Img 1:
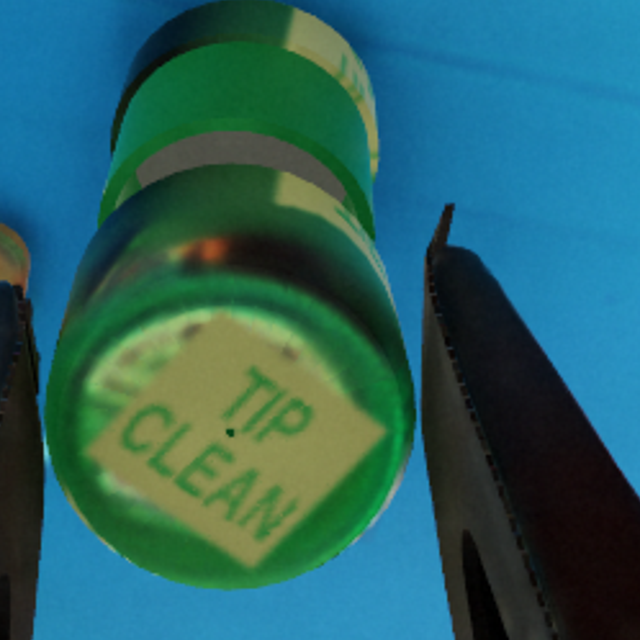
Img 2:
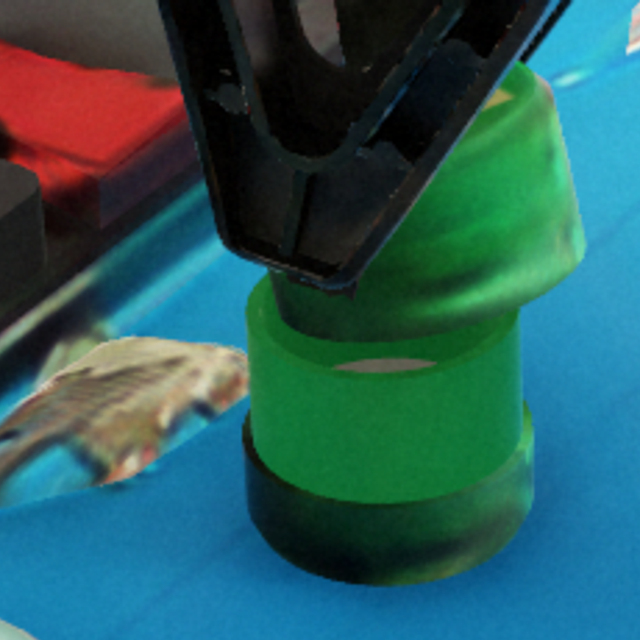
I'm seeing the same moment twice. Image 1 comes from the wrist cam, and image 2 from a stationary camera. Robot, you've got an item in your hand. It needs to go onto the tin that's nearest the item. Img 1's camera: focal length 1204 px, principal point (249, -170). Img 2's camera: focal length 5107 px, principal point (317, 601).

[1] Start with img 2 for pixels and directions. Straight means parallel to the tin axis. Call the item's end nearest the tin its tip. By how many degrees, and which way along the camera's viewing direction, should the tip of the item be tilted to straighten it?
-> 9° away from the camera
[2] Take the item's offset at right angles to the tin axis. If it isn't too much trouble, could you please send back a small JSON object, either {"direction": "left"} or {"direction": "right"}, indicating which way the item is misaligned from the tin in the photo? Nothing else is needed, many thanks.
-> {"direction": "right"}
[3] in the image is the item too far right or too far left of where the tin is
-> too far right
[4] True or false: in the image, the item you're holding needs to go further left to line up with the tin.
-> True
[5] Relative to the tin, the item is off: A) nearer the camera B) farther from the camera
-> A
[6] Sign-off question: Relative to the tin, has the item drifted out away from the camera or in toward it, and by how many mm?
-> In toward the camera, 2 mm
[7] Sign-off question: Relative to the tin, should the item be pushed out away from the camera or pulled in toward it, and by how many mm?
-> Out away from the camera, 2 mm
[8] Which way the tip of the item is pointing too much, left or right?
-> It points too much to the right.
